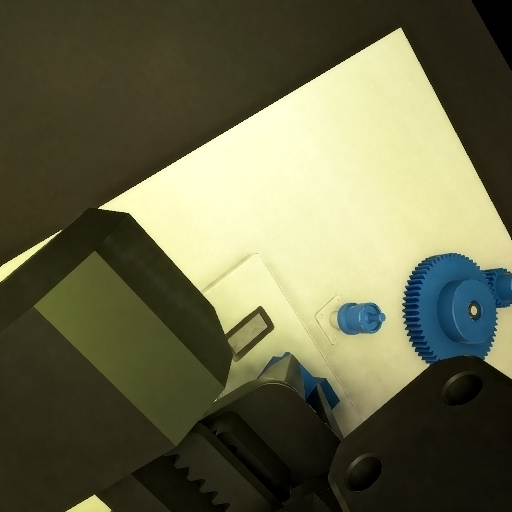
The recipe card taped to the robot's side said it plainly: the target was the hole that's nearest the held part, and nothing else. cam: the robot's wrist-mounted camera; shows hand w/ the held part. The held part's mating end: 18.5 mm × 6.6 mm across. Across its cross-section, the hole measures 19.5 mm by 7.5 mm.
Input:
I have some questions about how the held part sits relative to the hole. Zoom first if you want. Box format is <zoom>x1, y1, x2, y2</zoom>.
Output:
<zoom>140, 250, 380, 490</zoom>
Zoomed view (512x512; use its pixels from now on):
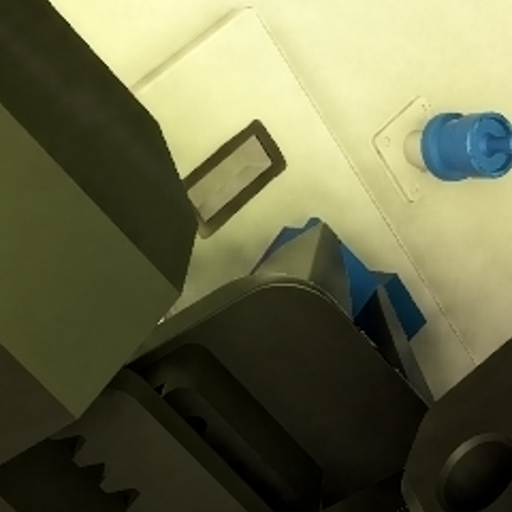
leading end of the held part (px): [267, 277]
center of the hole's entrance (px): [231, 177]
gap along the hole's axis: 13.0 mm
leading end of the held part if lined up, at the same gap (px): [265, 177]
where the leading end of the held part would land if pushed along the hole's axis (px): [232, 272]
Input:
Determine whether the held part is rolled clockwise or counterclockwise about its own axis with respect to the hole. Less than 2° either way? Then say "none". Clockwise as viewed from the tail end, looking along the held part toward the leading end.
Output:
counterclockwise
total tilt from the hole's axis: 0°
